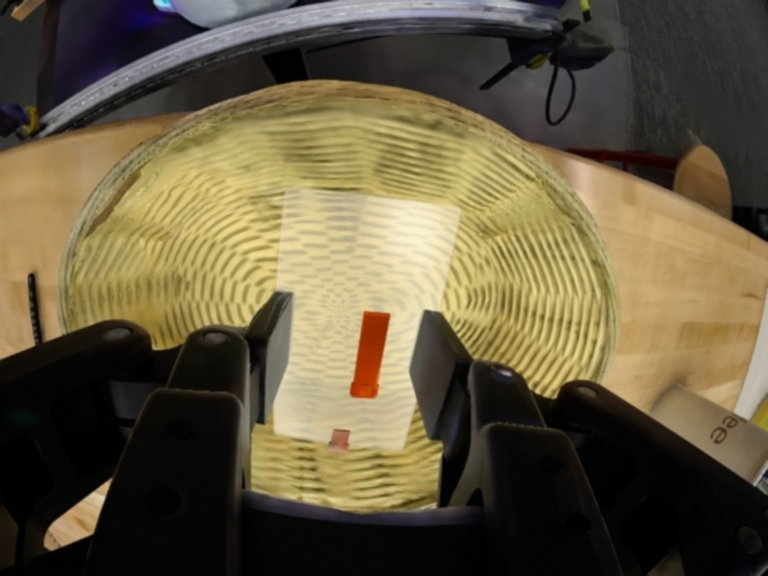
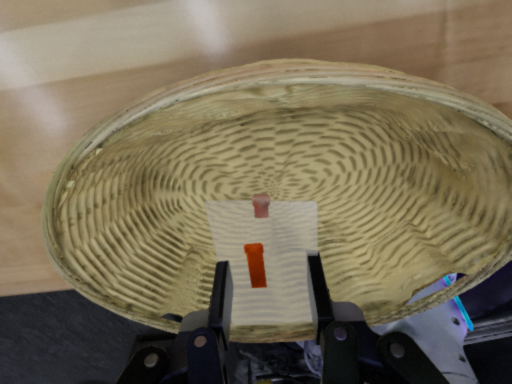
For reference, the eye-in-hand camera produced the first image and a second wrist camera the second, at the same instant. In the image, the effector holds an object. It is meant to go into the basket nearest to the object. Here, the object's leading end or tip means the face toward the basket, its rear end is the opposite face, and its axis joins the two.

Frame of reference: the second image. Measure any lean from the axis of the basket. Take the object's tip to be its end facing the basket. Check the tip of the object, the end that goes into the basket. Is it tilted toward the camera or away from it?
Away from it
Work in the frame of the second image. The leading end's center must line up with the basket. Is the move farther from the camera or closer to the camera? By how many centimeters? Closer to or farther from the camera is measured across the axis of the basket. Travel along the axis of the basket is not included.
1.18 cm closer
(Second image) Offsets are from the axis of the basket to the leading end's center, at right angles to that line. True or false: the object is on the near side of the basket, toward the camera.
False
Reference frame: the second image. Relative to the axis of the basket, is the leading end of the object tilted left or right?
Right
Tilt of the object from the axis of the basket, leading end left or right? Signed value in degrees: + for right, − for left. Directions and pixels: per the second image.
2
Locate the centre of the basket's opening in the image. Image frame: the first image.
(334, 366)
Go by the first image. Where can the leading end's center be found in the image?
(352, 341)
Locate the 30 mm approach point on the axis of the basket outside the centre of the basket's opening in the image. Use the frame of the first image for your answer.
(330, 421)
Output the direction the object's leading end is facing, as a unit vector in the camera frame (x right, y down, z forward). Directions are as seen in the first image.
[-0.11, -0.31, 0.94]
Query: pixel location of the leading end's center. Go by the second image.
(268, 269)
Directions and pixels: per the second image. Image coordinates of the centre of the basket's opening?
(276, 247)
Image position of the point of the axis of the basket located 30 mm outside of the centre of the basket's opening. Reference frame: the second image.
(279, 301)
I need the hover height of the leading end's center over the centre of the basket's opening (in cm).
0.39
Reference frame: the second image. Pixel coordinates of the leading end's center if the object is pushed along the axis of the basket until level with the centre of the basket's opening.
(268, 263)
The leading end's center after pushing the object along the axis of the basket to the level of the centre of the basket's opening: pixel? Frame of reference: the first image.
(352, 336)
